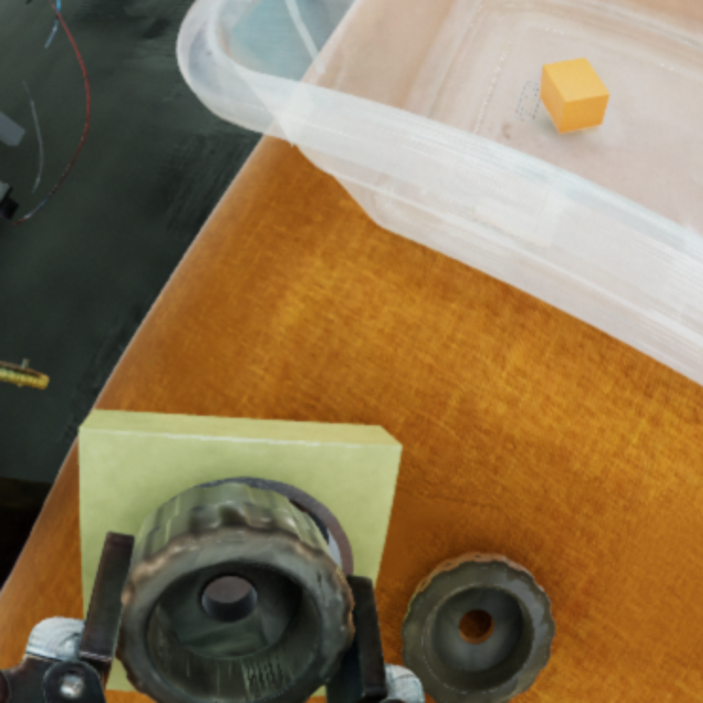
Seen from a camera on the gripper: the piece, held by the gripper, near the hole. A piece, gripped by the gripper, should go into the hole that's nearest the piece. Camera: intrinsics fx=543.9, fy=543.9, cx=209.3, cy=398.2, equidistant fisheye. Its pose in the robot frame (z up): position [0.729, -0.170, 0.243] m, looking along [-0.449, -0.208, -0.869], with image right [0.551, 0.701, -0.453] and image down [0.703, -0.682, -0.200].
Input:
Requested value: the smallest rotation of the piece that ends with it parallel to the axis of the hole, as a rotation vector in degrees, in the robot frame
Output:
[3, 2, -2]
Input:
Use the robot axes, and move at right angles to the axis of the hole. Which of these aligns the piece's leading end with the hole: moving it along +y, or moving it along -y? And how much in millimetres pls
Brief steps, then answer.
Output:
Move right ≈ 3.9 mm, along [0.48, 0.77, -0.42]
Move farther from the camera ≈ 8.8 mm, along [0.64, -0.64, -0.43]
y: 3.9 × 0.77 + 8.8 × -0.64 = -2.6 mm
=> -y, 2.6 mm
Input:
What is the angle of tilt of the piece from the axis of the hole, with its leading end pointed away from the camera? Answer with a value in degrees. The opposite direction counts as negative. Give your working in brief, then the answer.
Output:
If it were straight, the piece would be seen about 32° from end-on
It's seen about 28° from end-on
Its tail end leans 32 - 28 = 4° closer to the camera, so its leading end points farther from the camera
=> 4
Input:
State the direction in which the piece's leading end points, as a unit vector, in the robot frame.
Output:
[-0.57, -0.12, -0.81]
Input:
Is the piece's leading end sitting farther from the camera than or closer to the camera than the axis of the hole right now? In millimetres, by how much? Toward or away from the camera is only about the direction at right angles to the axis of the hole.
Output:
Closer, 8.8 mm
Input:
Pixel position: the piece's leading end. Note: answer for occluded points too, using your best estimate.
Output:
(227, 580)
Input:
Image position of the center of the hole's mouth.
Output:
(240, 583)
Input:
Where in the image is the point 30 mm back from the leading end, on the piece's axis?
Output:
(234, 639)
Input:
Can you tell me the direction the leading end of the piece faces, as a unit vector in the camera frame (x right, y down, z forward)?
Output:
[-0.03, -0.16, 0.99]
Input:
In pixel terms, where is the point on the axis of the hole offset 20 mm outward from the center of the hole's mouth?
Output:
(245, 621)
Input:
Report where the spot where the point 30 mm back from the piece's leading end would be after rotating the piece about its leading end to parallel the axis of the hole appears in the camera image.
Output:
(232, 645)
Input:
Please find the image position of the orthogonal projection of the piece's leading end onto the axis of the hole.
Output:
(243, 604)
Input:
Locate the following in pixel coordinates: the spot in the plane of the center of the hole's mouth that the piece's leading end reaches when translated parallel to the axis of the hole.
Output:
(225, 561)
